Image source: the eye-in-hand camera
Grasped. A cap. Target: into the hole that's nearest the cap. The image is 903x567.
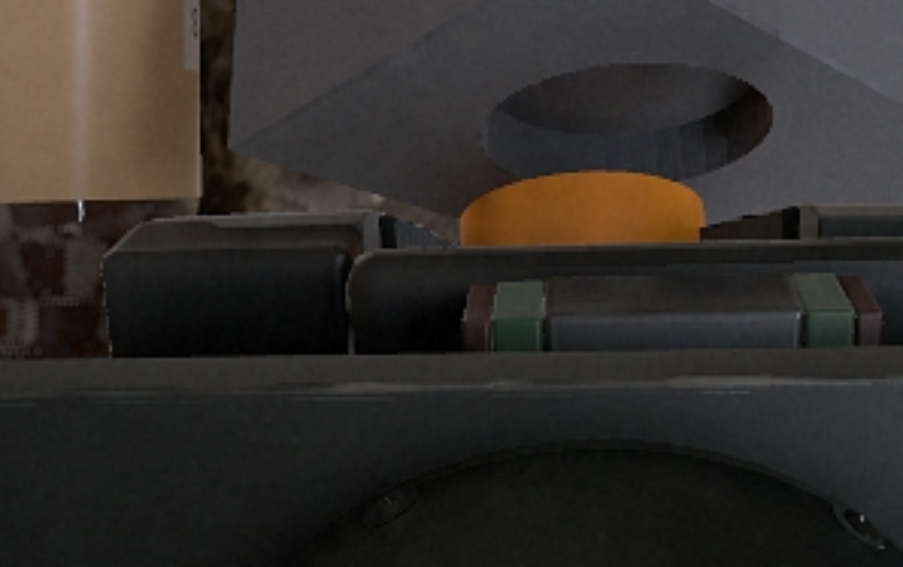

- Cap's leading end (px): (582, 218)
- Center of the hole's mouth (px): (627, 132)
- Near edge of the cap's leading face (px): (576, 172)
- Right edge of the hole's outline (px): (773, 122)
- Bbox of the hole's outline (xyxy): [481, 63, 773, 189]
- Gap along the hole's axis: 5.0 mm
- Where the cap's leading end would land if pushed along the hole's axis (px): (579, 184)
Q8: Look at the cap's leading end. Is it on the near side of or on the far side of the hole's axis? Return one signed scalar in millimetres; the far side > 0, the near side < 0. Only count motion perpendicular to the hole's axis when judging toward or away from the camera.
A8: 15.8
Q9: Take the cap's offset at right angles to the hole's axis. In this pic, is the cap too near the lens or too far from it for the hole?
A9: Too far
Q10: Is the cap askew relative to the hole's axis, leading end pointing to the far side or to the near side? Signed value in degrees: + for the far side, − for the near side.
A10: -0.9
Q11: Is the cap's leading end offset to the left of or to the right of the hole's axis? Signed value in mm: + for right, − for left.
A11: -6.7
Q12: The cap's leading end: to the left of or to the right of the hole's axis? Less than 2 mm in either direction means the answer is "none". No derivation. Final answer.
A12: Left
